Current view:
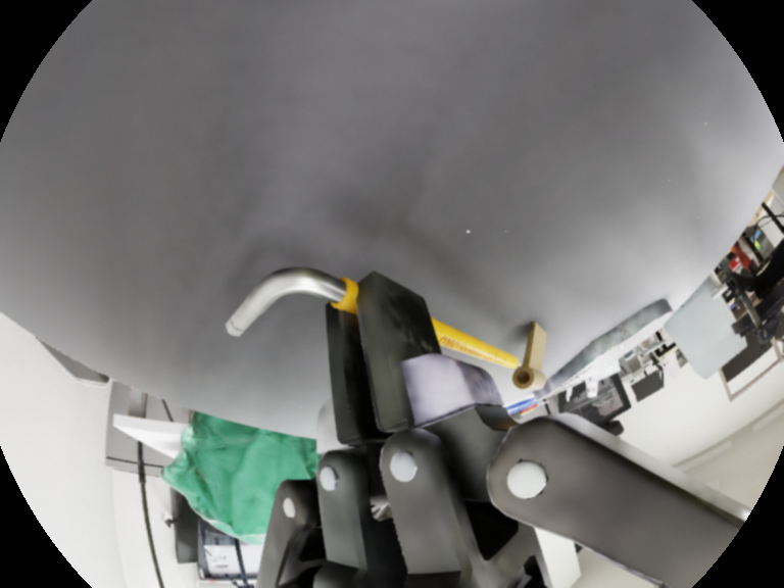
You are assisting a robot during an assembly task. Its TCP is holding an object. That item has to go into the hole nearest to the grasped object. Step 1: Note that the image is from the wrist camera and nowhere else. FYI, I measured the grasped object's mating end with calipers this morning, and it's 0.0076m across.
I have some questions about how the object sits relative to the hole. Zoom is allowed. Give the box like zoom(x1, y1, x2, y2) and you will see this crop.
zoom(460, 310, 570, 420)
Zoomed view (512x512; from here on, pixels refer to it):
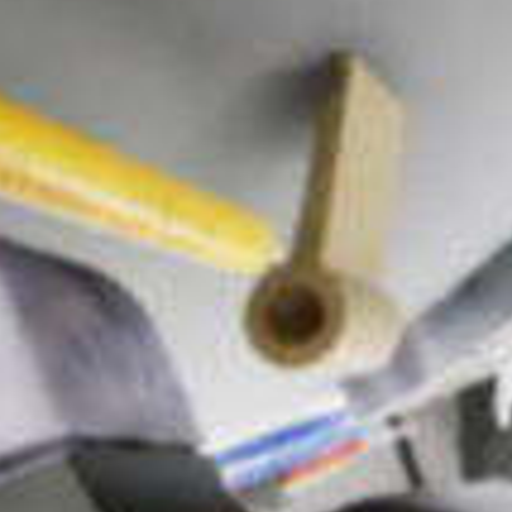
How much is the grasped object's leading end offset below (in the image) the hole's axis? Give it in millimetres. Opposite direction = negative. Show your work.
Leading end at (272, 253), hole at (294, 315)
Gap along the axis ≈ 8.3 mm
Pushed straight in, it lands at (288, 259)
Its miss has a component of 52.5 px toward the top of the picture
Scale that way ≈ 7.24 px/mm
Offset = 52.5 / 7.24 = 7.3 mm
=> -7.3
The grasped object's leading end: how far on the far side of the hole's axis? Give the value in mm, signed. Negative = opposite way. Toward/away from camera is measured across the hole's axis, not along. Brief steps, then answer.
Leading end at (272, 253), hole at (294, 315)
Gap along the axis ≈ 8.3 mm
Pushed straight in, it lands at (288, 259)
Its miss has a component of 21.4 px to the far side
Scale that way ≈ 6.66 px/mm
Offset = 21.4 / 6.66 = 3.2 mm
=> 3.2
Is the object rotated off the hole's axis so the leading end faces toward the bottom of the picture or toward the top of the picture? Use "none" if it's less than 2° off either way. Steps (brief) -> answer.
Leading end at (272, 253)
50 mm back along its center line: (134, 200)
If it were straight, that would be at (131, 203)
The difference has a component of 3.6 px toward the top of the picture
At about 9.81 px/mm, that's 3.6 / 9.81 = 0.4 mm
Its tail end leans asin(0.4 / 50) = 0° that way
=> none
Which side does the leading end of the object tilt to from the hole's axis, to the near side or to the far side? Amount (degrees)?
0°
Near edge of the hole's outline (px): (322, 323)
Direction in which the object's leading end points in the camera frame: [0.65, 0.31, 0.69]
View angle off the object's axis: 18°
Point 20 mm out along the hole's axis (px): (251, 305)
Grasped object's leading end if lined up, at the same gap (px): (277, 311)
